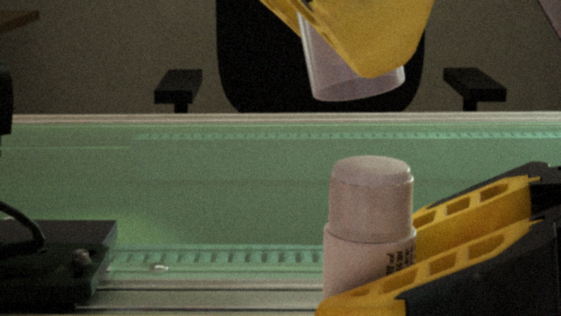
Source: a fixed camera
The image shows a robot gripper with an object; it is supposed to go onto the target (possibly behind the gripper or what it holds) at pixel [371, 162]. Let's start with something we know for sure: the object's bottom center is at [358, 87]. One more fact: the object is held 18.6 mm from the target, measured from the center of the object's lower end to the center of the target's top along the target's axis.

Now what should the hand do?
Swing the object's upper end 11° to the right and 4° further from the camera, pivoting on its bottom. Shift the object 0.38 cm to the right and 0.86 cm nearer to the camera. Then guide it straight on.
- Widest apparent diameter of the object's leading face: 94 px
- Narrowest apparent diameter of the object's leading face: 21 px
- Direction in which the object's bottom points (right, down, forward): [0.19, 0.94, 0.28]
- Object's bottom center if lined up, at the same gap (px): [372, 93]
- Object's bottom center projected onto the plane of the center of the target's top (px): [357, 154]
